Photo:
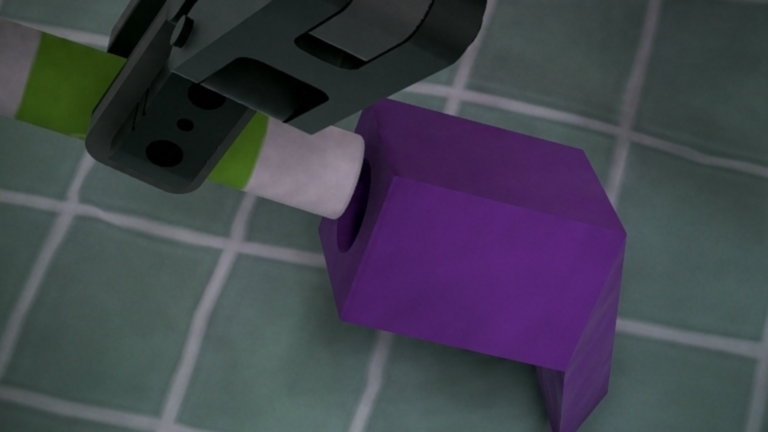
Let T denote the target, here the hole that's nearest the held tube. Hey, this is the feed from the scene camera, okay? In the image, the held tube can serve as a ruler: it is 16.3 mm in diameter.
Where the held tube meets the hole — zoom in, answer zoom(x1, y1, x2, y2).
zoom(190, 90, 410, 310)
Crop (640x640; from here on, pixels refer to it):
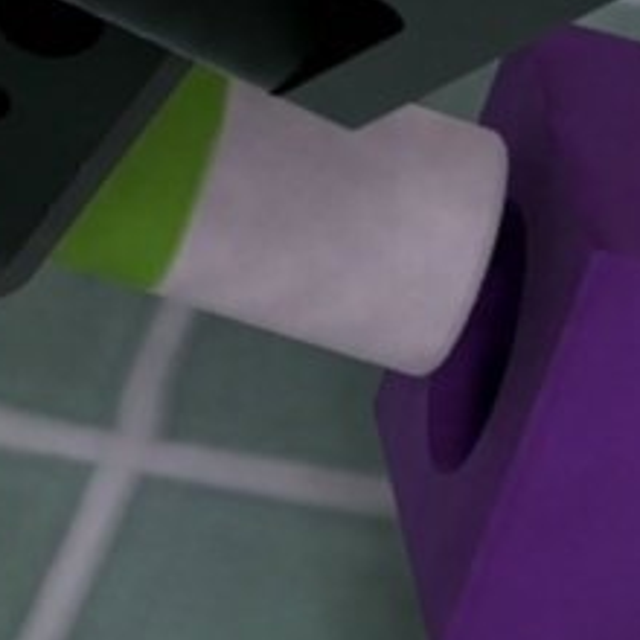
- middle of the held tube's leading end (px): [465, 256]
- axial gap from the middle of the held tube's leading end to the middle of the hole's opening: 3 mm
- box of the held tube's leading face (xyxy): [419, 134, 512, 379]
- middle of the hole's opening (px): [475, 336]
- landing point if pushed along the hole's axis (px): [510, 267]
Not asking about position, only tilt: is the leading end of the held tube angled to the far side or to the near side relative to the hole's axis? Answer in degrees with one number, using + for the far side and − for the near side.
-3
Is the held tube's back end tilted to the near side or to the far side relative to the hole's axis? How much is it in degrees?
far side, 3 deg
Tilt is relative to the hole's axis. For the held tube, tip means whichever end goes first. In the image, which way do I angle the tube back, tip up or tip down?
Tip up
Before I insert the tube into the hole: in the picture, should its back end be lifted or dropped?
Dropped
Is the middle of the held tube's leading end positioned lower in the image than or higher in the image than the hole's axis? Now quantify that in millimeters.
higher, 5 mm
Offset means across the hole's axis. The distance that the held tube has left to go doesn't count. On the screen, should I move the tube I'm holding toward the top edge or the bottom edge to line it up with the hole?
bottom
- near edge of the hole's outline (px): [513, 346]
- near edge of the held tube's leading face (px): [492, 262]
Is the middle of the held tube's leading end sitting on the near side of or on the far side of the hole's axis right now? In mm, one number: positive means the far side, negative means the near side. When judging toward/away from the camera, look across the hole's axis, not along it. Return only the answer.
-4
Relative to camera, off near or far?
Near
